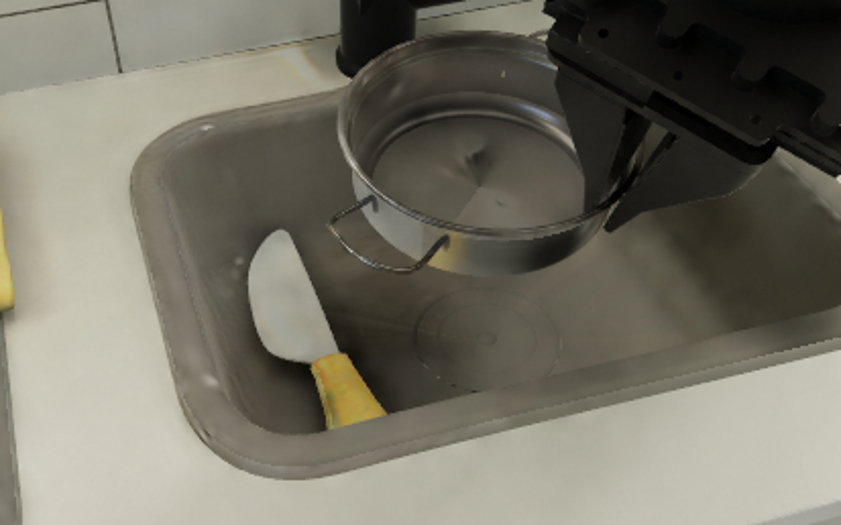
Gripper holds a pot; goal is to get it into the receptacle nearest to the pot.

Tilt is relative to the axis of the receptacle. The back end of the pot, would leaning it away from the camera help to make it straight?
Yes

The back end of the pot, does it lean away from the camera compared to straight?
No

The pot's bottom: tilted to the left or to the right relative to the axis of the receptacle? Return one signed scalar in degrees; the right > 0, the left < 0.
-3

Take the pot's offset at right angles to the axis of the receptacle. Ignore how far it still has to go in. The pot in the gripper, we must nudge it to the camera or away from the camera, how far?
Away from the camera, 4.7 mm.

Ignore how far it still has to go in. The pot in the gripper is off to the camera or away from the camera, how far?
To the camera, 4.7 mm.
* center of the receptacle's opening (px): (492, 202)
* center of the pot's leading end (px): (478, 189)
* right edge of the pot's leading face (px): (600, 203)
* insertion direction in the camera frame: [0.04, 0.70, 0.71]
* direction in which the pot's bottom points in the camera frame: [0.00, 0.63, 0.78]
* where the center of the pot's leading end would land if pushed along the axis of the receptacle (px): (477, 209)
